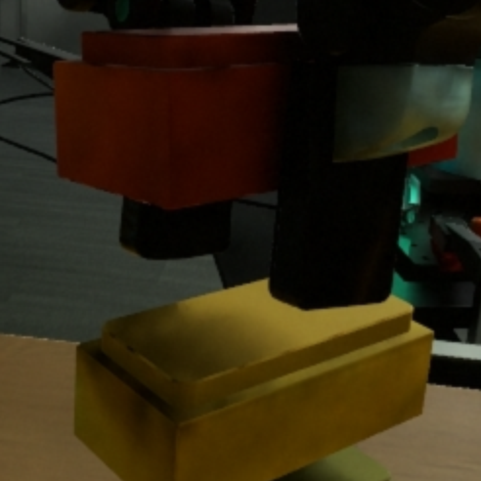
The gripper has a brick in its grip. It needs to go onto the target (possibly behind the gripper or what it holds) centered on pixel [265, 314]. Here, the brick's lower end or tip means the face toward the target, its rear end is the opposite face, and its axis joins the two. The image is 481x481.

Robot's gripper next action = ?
Tilt the brick's rear end 5 degrees right and 6 degrees toward the camera, pivoting on its lower end. Move the brick 1.9 mm right and 8.3 mm away from the camera. Then push it straight on.
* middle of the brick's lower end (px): (266, 167)
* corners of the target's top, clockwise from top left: (93, 322), (325, 261), (422, 307), (180, 387)
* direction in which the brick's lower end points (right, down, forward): [0.01, 0.98, 0.18]
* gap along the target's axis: 31.2 mm
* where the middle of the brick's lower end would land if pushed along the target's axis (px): (253, 333)
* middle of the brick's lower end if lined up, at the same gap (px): (278, 156)
